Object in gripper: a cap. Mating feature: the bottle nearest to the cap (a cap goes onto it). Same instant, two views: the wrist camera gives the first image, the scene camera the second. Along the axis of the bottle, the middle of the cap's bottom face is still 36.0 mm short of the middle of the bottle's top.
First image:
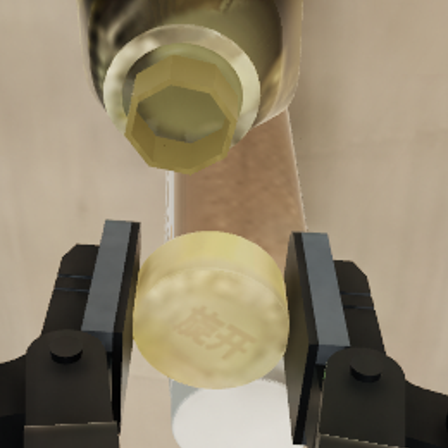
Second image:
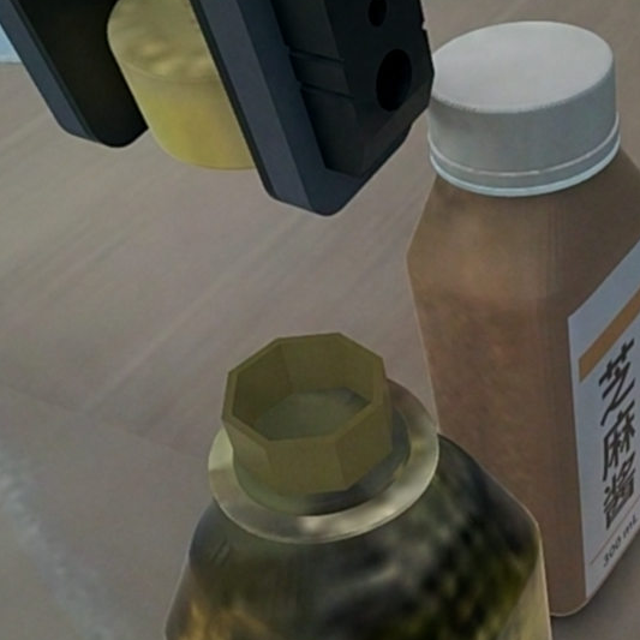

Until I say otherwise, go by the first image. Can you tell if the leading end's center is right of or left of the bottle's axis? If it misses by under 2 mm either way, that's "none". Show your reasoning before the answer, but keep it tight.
Leading end at (209, 290), bottle at (180, 128)
Gap along the axis ≈ 36.0 mm
Pushed straight on, it lands at (214, 182)
Its miss has a component of 38.4 px right
Scale that way ≈ 4.5 px/mm
Offset = 38.4 / 4.5 = 8.5 mm
=> Right
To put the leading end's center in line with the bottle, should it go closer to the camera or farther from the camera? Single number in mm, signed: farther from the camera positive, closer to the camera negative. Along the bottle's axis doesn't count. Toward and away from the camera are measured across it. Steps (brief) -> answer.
The first image: leading end at (209, 290), bottle at (180, 128)
The second image: leading end at (264, 103), bottle at (304, 387)
Let g be the gap along the axis, d the offset away from the first image's camera, and s the offset to the right in the first image
s ≈ 8.5 mm
In the first image it looks 31.0 mm out along the axis: 0.55 g + 0.84 d - 0.03 s = 31.0
In the second image it looks 4.9 mm across the axis (right is positive): 0.76 d - 0.65 s = 4.9
Solving: g = 35.9 mm, d = 13.7 mm
=> -13.7
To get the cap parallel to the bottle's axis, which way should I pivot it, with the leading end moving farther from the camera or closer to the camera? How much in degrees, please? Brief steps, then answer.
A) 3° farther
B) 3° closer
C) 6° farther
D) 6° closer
Leading end at (209, 290)
10 mm back along its center line: (208, 321)
If it were straight, that would be at (208, 326)
The difference has a component of 4.1 px closer to the camera
At about 3.75 px/mm, that's 4.1 / 3.75 = 1.1 mm
Its rear end leans asin(1.1 / 10) = 6° that way, so its leading end points farther from the camera
=> D
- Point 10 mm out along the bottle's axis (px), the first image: (177, 155)
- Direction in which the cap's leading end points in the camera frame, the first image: [0.04, -0.56, 0.83]
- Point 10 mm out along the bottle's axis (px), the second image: (289, 335)
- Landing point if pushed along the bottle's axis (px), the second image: (316, 314)
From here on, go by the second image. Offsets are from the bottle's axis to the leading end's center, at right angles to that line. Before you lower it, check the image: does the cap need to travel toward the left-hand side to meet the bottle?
Yes
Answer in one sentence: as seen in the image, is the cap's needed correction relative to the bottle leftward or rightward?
Its needed correction is leftward.
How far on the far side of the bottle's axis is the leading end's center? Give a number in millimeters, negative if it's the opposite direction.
15.5
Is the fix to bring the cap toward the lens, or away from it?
Toward the lens, 15.5 mm.
